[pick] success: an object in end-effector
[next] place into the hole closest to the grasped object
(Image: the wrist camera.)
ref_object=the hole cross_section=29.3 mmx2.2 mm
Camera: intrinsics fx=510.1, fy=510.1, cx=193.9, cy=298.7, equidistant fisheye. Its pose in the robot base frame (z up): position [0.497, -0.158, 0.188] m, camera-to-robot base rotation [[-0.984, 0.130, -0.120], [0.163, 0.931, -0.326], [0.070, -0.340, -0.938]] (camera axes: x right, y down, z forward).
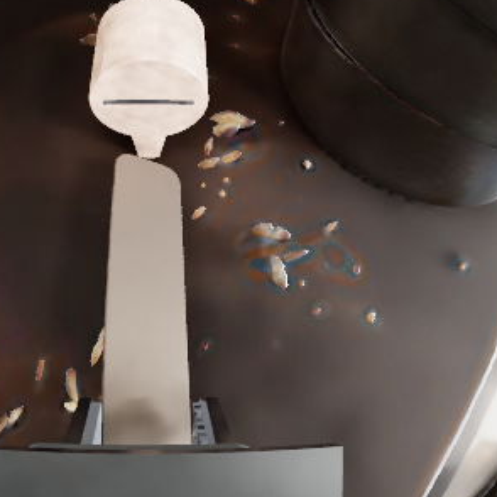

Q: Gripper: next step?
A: Swing the object's tail end 6.8° further from the camera, pivoting on its leading end. Roll it 27.2° anticlockwise, as seen from its tail end. Move the object 0.6 mm to the left and 17.9 mm nearer to the camera. Then guide it straight in.
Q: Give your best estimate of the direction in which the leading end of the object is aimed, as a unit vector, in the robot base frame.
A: [-0.13, -0.98, -0.12]
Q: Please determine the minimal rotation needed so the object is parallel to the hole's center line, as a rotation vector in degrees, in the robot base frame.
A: [-7, 1, 0]
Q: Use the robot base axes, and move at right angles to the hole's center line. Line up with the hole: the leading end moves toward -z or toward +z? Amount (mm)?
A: +z, 17.9 mm
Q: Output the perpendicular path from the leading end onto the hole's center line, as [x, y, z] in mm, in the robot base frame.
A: [0.2, 0.0, 17.9]
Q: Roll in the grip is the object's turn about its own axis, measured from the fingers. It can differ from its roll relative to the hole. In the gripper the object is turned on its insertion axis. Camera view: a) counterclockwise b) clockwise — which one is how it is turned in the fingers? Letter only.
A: b
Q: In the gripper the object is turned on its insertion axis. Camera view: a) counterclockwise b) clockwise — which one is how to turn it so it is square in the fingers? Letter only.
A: a
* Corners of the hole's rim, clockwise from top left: x=110, y=100, x=186, y=100, x=186, y=104, x=110, y=104
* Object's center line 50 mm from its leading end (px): x=147, y=269
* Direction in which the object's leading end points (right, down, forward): [-0.04, -0.89, 0.45]
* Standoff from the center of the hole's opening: 15.7 mm
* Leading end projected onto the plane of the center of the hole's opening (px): x=149, y=130
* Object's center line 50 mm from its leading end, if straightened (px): x=146, y=276
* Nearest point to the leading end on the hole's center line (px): x=147, y=133
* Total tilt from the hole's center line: 6.8°
